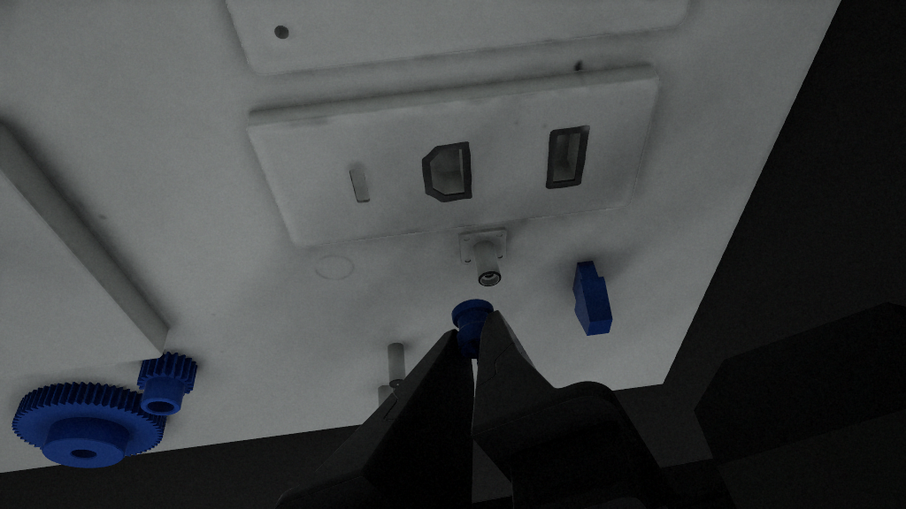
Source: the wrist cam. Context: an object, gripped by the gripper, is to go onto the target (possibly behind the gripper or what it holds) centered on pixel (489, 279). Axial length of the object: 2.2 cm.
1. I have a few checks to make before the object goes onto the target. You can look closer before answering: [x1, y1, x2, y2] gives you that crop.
[390, 240, 520, 370]
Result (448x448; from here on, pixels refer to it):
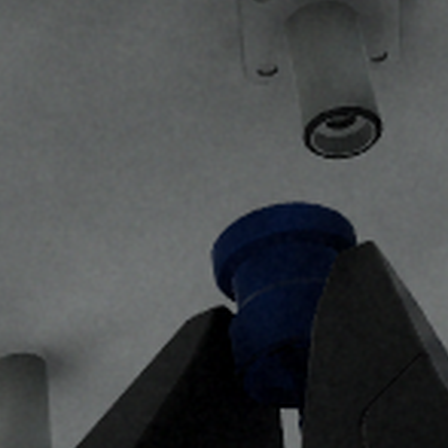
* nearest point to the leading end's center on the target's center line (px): (366, 249)
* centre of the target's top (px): (343, 136)
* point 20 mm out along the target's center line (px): (375, 295)

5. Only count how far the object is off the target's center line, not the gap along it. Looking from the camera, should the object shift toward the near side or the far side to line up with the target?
Far side
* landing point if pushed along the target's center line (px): (263, 128)
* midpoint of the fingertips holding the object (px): (312, 296)
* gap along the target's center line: 14.5 mm
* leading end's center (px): (282, 242)
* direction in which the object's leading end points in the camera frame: [-0.14, -0.76, 0.64]
